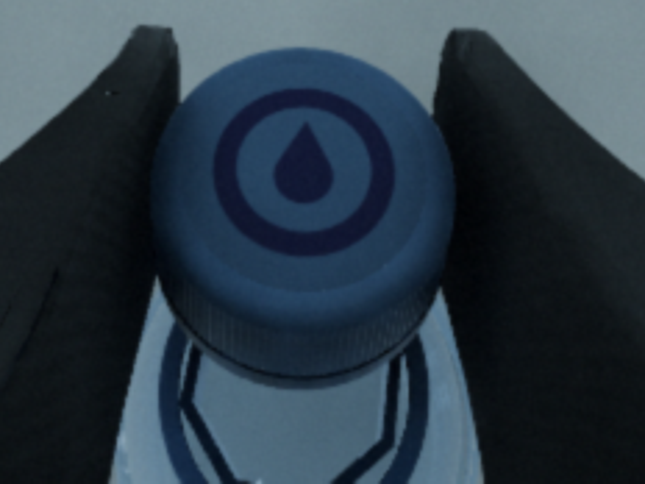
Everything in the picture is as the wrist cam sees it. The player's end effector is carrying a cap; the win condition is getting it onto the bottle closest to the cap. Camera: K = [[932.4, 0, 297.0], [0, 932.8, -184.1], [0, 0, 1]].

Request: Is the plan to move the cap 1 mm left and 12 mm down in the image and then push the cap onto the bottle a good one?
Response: No. Tilt the cap's upper end 2 degrees left and 15 degrees down in the image, pivoting on its bottom. Then make that move, and slide it straight on.
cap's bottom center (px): (299, 232)
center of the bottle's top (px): (292, 372)
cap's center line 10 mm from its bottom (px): (302, 183)
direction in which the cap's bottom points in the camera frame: [-0.03, 0.78, 0.63]
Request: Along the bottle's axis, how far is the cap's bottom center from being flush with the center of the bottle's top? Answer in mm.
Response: Unclear when looking along the axis: probably 2 to 15 mm. A side view would help.
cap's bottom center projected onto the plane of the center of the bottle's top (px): (299, 253)
